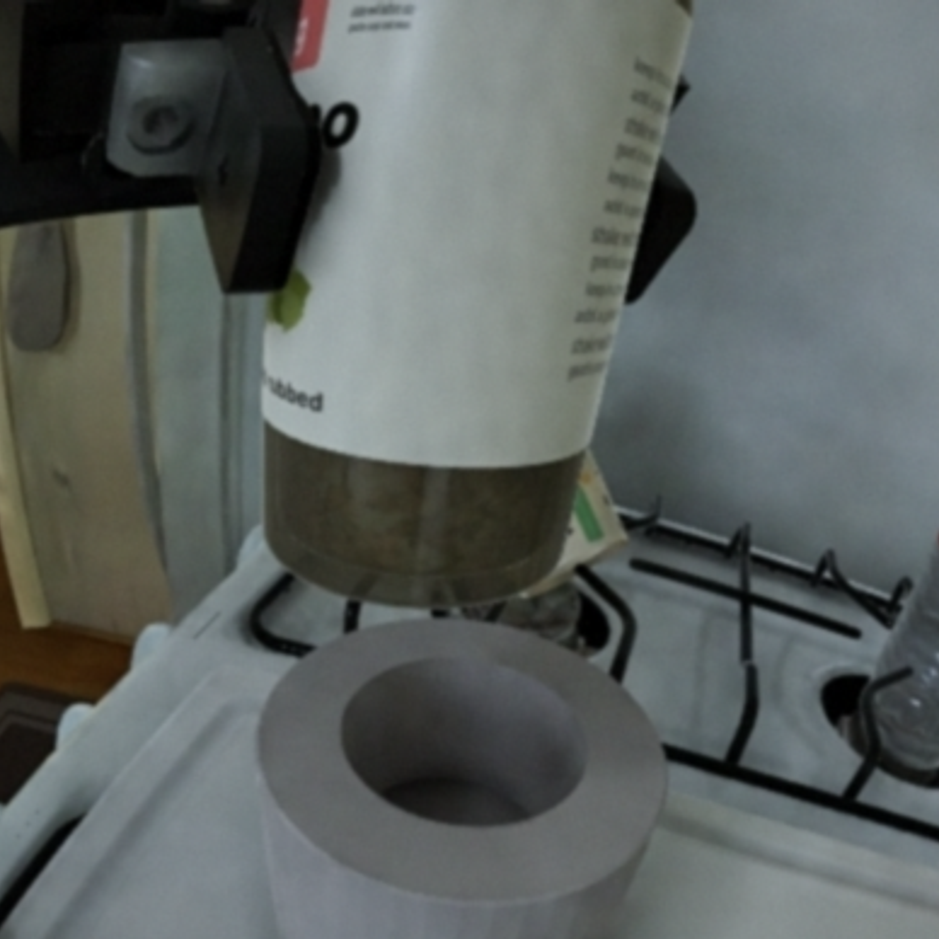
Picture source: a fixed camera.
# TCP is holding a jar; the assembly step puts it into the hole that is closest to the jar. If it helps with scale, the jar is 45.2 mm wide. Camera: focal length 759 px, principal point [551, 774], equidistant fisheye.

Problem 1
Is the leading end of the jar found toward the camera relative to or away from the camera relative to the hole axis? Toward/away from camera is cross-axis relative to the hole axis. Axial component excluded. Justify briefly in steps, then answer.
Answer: Lower end at [413, 537], hole at [465, 732]
Gap along the axis ≈ 44.2 mm
Pushed straight in, it lands at [394, 752]
Its miss has a component of 28.5 px toward the camera
Scale that way ≈ 3.55 px/mm
Offset = 28.5 / 3.55 = 8.0 mm
Answer: toward

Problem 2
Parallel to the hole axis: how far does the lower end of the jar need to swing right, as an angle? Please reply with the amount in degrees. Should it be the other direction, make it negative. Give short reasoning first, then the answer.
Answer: Lower end at [413, 537]
50 mm back along its center line: [459, 198]
If it were straight, that would be at [461, 198]
The difference has a component of 2.0 px left
At about 8.05 px/mm, that's 2.0 / 8.05 = 0.2 mm
Its top leans asin(0.2 / 50) = 0° that way
Answer: 0

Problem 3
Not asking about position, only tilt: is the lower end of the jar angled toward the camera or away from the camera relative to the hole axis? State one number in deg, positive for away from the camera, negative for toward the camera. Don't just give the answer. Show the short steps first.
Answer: If it were straight, the jar would be seen about 63° from end-on
It's seen about 63° from end-on
Its top leans 63 - 63 = 0°
Answer: 0
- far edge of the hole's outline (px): [471, 658]
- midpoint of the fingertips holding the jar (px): [492, 244]
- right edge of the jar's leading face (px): [558, 556]
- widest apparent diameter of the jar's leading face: 292 px
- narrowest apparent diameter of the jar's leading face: 134 px
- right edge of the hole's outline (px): [588, 746]
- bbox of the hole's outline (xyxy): [340, 657, 587, 826]
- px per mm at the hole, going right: 5.1
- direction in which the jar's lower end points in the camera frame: [-0.19, 0.71, 0.68]
